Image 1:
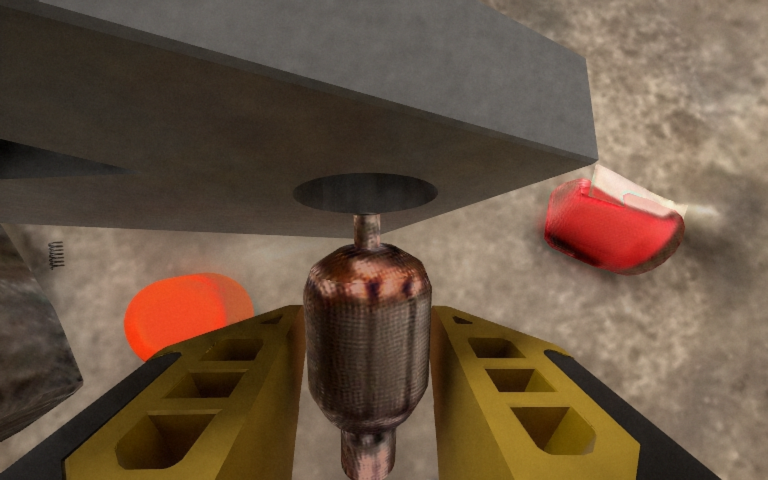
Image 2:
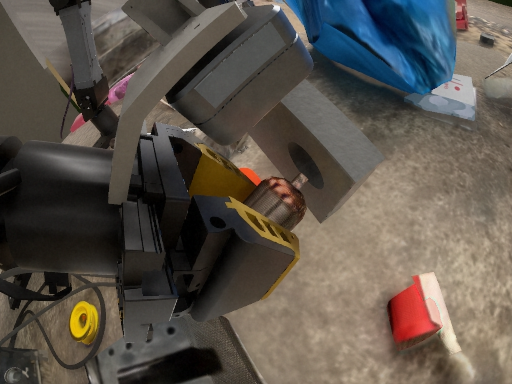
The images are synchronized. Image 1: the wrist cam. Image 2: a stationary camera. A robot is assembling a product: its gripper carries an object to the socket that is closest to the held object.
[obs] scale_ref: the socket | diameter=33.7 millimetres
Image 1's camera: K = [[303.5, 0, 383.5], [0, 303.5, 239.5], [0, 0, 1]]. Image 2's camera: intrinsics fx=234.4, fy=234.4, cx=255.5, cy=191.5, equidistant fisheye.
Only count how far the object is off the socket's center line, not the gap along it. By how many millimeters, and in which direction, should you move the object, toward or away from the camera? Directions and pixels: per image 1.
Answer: 6.7 mm toward the camera

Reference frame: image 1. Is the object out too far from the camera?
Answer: Yes

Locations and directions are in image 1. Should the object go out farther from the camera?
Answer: No

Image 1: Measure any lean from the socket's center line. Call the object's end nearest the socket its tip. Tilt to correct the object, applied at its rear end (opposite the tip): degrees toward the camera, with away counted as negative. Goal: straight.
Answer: 20.0°

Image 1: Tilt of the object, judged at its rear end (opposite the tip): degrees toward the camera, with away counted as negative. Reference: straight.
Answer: -20.0°

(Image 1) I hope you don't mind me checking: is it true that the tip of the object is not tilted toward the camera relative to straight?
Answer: No
